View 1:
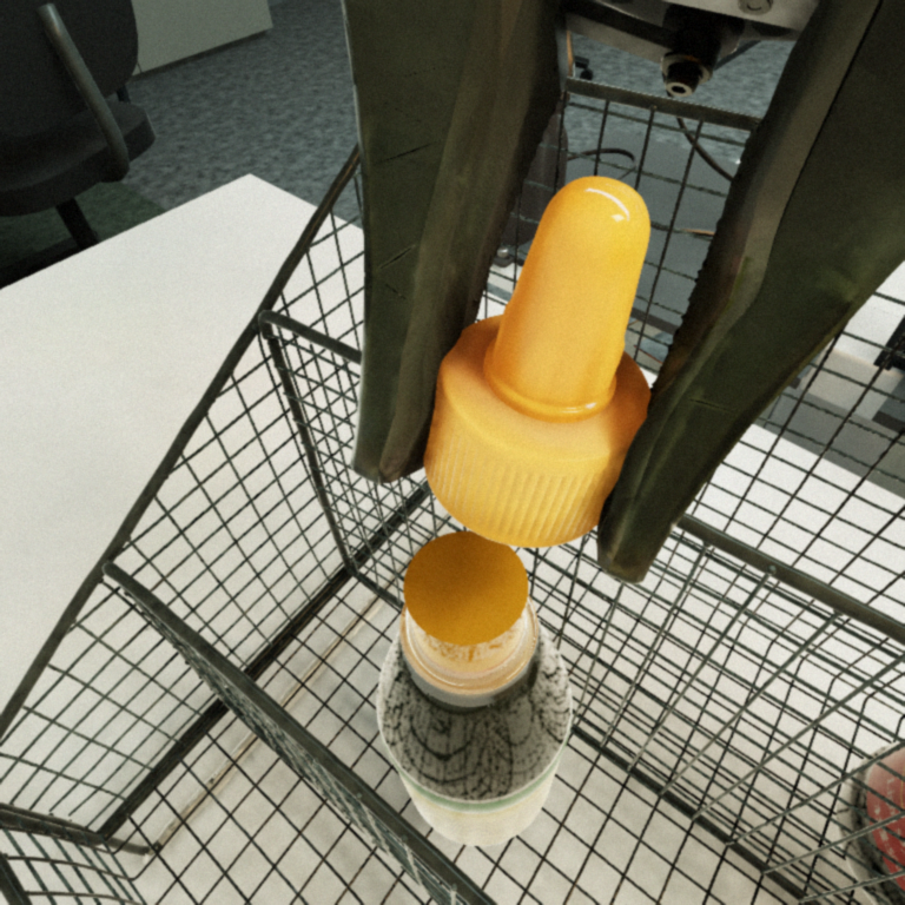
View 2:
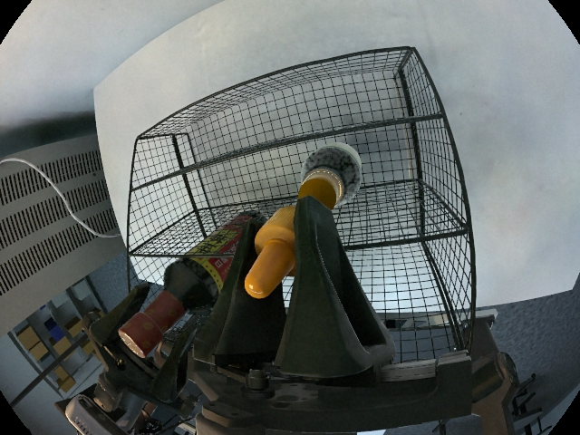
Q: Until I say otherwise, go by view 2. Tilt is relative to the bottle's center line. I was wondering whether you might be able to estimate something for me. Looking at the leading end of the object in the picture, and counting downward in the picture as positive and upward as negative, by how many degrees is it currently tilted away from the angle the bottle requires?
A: -7°
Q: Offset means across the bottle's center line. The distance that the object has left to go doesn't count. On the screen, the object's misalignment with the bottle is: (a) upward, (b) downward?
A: (b) downward
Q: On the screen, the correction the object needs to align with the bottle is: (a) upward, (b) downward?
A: (a) upward
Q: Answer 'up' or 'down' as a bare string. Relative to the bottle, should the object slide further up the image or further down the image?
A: up
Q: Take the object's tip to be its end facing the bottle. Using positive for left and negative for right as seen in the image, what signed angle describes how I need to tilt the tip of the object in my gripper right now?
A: 6°
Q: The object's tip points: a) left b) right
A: b
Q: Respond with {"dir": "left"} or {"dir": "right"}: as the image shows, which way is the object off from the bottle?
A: {"dir": "left"}
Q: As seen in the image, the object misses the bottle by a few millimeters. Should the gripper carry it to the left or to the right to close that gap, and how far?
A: To the right, 4 mm
